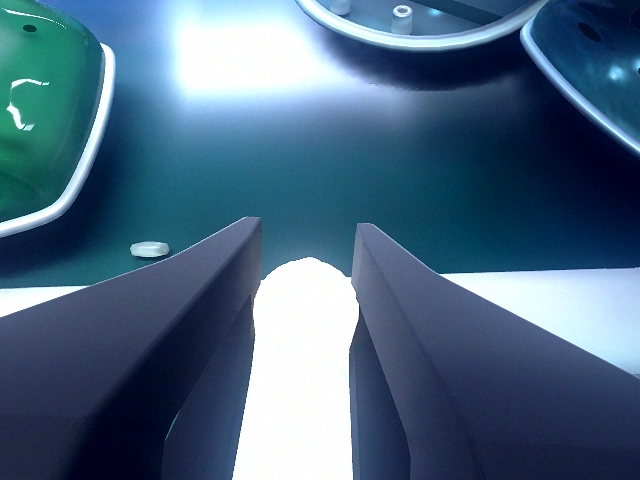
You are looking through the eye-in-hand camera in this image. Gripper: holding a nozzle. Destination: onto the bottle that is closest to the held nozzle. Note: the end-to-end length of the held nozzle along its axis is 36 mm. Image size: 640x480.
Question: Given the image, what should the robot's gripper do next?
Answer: Swing the nozzle's top 17° away from the viewer, pivoting on its leading end. Shift the nozzle 8 mm to the left and 2 mm toward the viewer. Then guide it straight on.
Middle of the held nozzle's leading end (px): (303, 335)
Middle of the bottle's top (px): (270, 399)
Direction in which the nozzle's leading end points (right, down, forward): [-0.02, 0.37, 0.93]
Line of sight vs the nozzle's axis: 14°
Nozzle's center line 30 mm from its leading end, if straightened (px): (292, 229)
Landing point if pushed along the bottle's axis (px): (309, 382)
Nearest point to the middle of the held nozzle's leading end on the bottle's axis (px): (260, 354)
